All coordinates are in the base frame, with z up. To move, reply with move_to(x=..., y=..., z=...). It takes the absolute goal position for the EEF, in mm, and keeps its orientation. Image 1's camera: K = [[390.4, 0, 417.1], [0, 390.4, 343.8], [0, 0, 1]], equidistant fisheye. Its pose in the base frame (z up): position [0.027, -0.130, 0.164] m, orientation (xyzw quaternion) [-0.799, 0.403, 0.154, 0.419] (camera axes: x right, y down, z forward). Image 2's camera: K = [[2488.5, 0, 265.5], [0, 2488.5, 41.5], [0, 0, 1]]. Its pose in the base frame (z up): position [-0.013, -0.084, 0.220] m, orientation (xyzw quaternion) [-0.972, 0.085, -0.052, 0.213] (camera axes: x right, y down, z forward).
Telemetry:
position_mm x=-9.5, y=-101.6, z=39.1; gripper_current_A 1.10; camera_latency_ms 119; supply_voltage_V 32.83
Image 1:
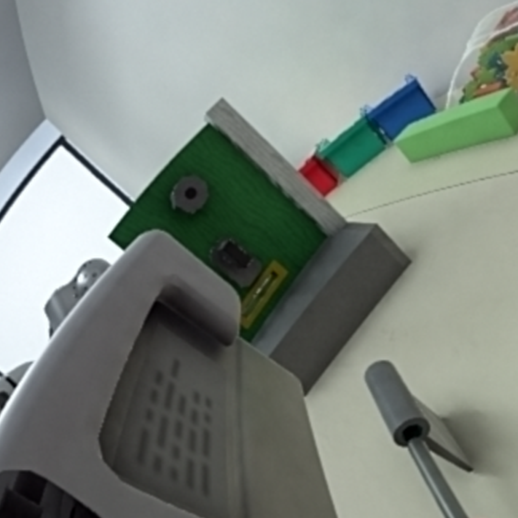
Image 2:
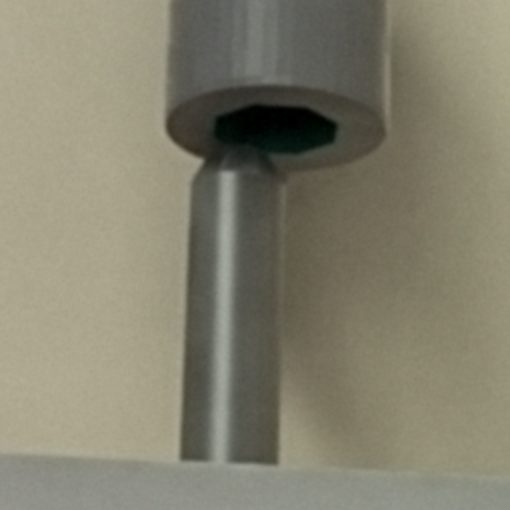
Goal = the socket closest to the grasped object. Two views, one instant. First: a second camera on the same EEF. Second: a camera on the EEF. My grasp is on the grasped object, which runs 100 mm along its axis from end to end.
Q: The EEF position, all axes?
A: x=-9.5, y=-101.6, z=39.1
